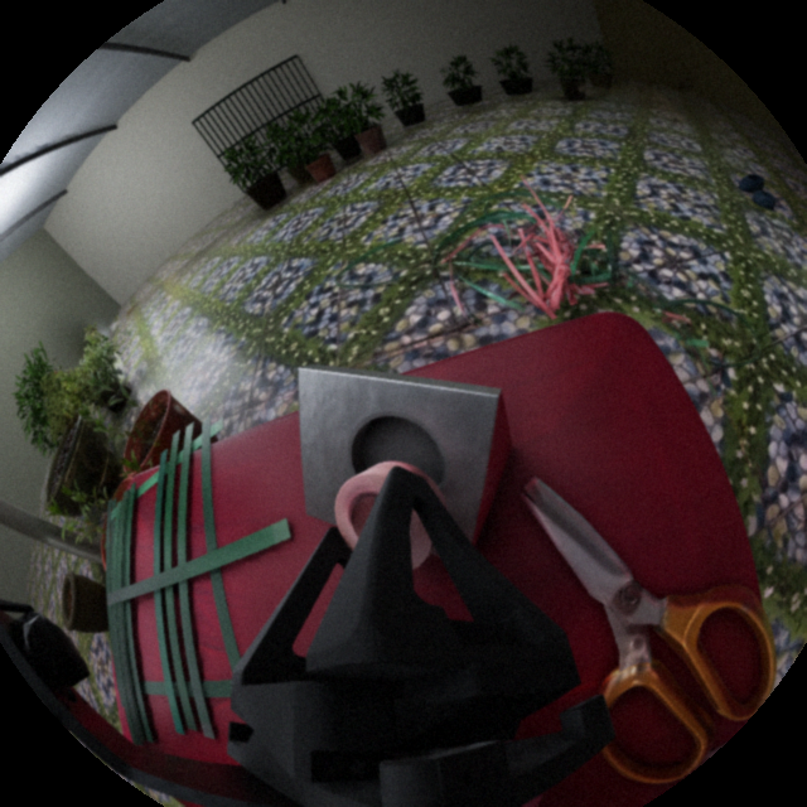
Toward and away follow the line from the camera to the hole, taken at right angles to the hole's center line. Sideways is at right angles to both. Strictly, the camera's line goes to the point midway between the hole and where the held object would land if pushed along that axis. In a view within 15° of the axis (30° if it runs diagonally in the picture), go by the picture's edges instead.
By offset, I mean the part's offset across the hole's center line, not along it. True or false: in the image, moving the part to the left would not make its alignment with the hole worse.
True
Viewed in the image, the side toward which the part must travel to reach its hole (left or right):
Left
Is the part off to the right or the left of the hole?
It's off to the right.
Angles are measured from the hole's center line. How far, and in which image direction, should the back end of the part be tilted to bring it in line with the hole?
8° to the right
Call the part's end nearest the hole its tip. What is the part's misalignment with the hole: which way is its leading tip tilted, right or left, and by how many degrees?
Right, 8 degrees
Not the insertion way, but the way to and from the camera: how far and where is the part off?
8.0 mm too far from the camera
